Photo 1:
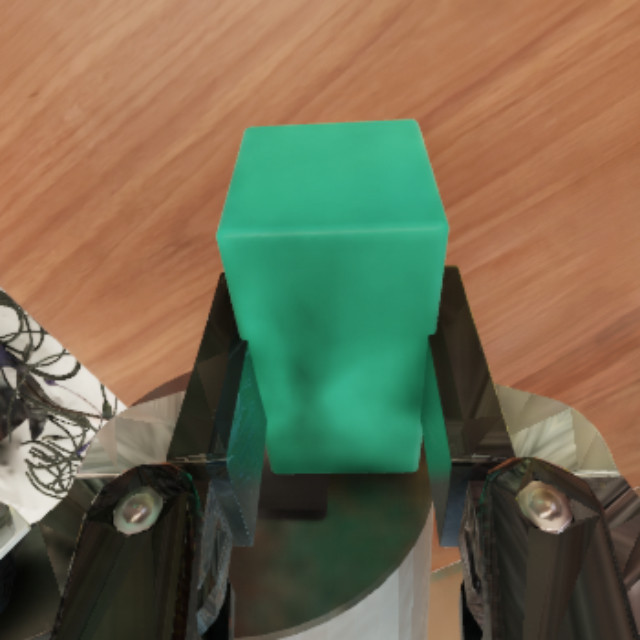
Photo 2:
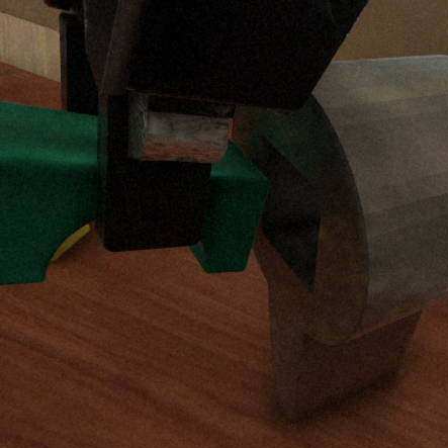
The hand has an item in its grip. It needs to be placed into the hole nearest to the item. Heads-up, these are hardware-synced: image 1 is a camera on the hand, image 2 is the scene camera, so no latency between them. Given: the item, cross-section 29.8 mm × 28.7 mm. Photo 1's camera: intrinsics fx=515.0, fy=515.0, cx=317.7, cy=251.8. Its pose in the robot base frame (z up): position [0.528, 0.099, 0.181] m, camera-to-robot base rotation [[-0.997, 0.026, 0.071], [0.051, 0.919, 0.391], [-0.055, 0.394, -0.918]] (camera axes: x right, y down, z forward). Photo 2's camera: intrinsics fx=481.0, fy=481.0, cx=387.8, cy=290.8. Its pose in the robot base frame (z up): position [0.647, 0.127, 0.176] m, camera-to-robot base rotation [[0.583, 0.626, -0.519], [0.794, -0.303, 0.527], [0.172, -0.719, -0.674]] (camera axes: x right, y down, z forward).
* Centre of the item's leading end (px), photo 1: (342, 408)
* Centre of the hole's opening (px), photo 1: (255, 452)
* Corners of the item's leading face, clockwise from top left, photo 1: (281, 355), (402, 352), (419, 474), (271, 477)
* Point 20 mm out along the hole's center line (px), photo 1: (245, 374)
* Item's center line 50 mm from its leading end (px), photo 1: (333, 223)
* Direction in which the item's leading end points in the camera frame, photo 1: [0.06, 0.77, 0.64]
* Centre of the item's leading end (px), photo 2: (237, 203)
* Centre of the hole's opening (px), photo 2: (287, 216)
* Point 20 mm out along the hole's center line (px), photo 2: (215, 234)
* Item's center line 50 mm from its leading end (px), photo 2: (27, 193)
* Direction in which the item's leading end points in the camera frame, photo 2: [0.71, -0.08, 0.70]
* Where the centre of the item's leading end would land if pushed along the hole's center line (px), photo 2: (257, 199)
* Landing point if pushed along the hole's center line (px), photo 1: (343, 431)
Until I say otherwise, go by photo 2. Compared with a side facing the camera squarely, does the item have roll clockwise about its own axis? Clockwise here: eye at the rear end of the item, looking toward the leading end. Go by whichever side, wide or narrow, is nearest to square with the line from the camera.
Yes
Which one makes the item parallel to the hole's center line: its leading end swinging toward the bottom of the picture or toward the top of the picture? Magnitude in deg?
Up, 13 degrees
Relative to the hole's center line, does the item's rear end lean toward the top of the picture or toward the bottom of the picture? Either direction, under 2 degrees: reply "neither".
Up
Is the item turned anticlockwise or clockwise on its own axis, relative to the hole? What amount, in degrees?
Anticlockwise, 1 degree
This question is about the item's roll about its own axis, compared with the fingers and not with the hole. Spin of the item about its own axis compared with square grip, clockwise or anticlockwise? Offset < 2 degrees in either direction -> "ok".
ok
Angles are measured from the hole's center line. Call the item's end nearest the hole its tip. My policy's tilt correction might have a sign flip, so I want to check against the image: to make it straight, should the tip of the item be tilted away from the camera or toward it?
The tip should be tilted toward the camera.
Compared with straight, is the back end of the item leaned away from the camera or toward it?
Toward the camera
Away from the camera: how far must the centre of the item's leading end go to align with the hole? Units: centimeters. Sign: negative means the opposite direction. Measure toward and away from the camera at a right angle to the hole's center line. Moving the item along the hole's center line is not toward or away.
-1.9
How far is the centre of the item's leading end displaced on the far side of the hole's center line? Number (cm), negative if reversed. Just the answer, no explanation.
+1.9
